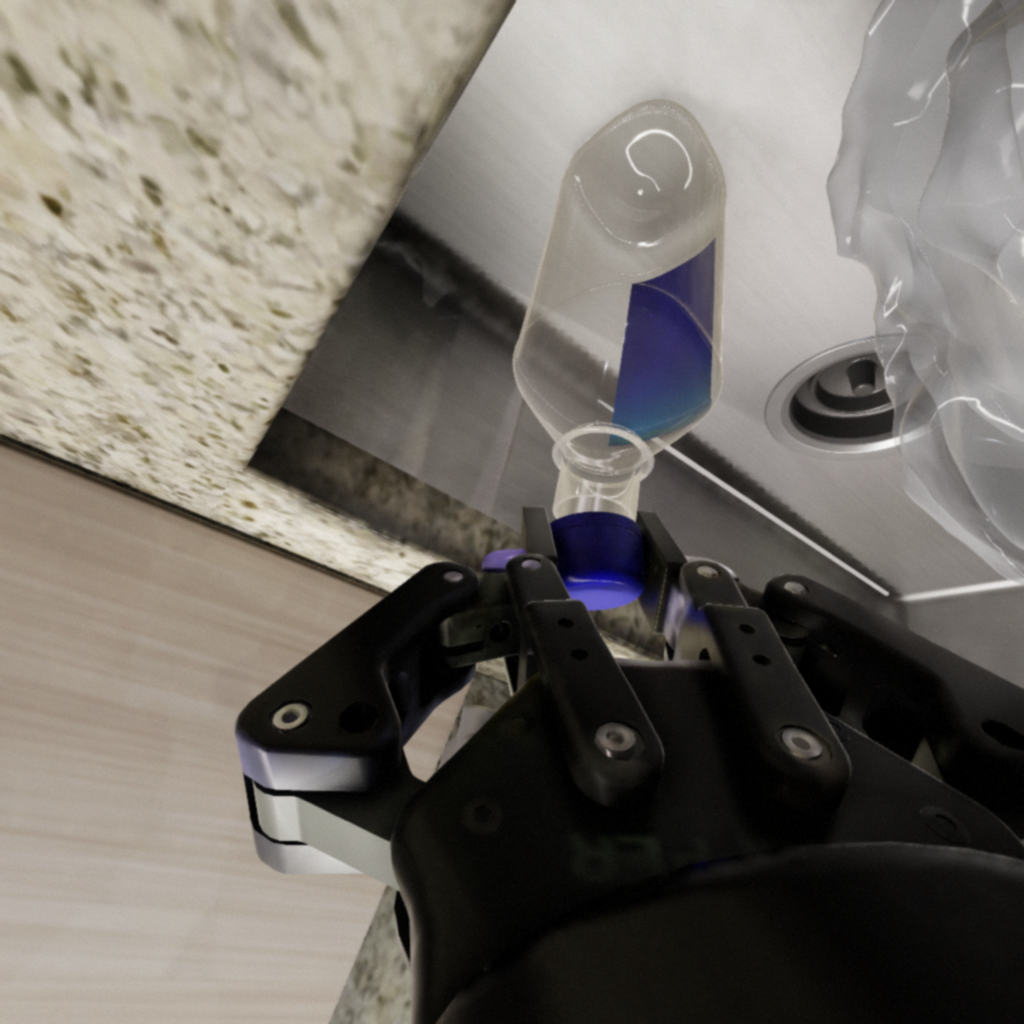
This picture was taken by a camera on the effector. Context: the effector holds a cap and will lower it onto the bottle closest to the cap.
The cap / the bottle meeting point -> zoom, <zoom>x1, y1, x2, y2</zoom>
<zoom>490, 450, 670, 630</zoom>
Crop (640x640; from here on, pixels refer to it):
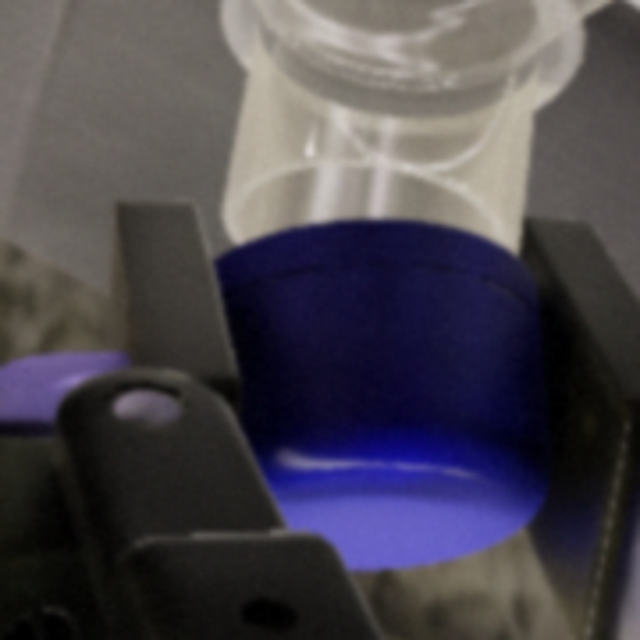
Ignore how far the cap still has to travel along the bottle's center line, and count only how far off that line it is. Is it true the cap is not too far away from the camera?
No
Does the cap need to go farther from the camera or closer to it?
Closer to the camera, by 3.4 mm.
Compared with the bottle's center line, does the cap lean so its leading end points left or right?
left
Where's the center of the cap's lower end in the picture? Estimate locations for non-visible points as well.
(357, 301)
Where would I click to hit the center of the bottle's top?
(368, 233)
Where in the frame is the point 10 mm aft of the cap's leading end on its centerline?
(364, 409)
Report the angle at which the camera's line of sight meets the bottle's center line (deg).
60.6
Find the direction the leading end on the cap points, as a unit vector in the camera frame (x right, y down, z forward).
[0.01, -0.87, 0.49]
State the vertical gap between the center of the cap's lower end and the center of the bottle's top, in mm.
4.9
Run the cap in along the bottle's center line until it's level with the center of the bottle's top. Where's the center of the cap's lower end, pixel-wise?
(365, 252)
